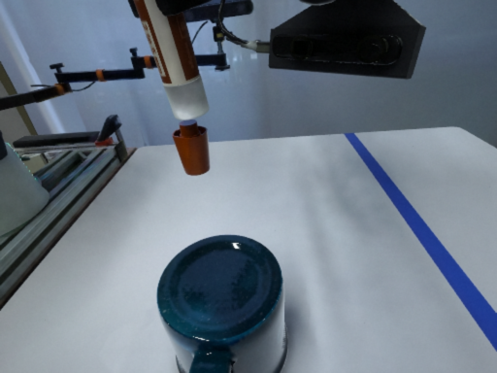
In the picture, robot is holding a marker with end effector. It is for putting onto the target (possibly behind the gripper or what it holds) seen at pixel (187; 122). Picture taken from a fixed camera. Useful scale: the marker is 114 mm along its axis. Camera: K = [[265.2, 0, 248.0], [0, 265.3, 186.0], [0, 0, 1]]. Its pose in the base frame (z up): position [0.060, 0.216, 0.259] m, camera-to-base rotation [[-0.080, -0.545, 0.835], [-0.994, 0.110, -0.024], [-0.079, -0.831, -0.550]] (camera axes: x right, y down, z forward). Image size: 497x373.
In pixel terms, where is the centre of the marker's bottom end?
x=192, y=112
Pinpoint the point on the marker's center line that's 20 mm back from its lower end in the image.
x=179, y=71
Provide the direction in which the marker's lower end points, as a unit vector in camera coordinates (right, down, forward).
[0.16, 0.77, 0.62]
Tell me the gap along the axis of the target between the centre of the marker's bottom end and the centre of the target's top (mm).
5.7
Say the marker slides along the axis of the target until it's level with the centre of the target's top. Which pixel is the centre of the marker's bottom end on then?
x=194, y=123
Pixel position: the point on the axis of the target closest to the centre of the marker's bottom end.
x=185, y=111
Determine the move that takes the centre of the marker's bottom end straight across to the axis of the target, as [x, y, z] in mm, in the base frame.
[2.5, 3.6, 0.0]
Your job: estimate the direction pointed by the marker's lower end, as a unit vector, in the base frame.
[0.09, -0.09, -0.99]
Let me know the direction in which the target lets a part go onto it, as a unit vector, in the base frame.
[0.00, 0.00, -1.00]
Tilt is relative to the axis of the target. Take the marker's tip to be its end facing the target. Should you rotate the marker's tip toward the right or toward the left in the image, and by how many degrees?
Toward the left, 6°
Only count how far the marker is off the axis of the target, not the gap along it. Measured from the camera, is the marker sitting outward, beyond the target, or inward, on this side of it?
Inward
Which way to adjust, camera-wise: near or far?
Far.
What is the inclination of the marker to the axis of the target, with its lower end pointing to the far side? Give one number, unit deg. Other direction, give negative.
4
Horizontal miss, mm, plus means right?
3.1 mm
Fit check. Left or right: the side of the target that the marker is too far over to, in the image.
Right
